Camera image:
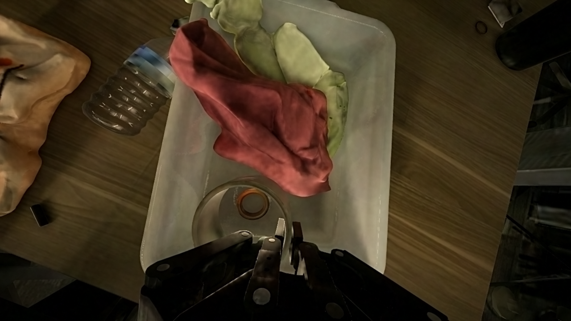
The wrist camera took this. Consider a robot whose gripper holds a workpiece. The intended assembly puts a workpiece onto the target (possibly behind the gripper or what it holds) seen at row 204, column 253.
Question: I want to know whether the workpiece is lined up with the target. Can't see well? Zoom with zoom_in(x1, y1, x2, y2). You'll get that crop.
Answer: zoom_in(200, 160, 320, 280)
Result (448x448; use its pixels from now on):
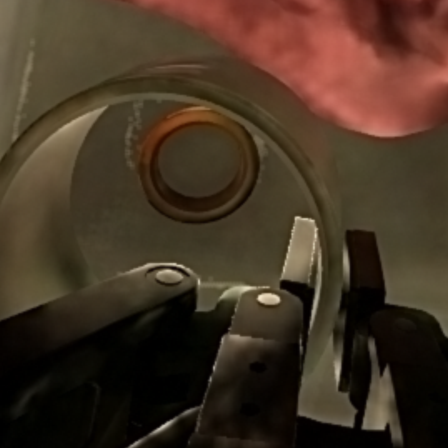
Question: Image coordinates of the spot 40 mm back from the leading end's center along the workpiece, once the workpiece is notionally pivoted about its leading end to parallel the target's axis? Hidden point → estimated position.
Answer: (194, 232)
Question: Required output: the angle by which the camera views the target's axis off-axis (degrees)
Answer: 8°
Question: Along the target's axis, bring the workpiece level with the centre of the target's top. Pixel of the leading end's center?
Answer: (198, 167)
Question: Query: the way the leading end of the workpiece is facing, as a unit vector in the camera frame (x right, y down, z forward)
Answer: [0.02, -0.04, 1.00]
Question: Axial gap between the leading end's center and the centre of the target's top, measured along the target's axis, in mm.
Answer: Hard to tell from nearly end-on: about 52 to 80 mm. A side view would help.
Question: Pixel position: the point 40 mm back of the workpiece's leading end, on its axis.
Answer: (161, 259)
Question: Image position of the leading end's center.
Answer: (196, 199)
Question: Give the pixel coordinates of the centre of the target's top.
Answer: (199, 167)
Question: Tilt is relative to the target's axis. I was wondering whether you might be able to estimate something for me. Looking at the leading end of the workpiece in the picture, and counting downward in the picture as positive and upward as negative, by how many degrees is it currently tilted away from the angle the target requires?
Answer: -9°
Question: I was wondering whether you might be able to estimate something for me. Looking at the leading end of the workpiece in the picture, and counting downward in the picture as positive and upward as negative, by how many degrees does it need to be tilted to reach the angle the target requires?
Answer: +9°
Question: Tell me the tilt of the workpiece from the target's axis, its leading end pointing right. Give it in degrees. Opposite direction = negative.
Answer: 11
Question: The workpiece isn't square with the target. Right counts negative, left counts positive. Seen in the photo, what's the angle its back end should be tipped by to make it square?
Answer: -11°
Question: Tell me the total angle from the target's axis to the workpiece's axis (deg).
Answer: 14°
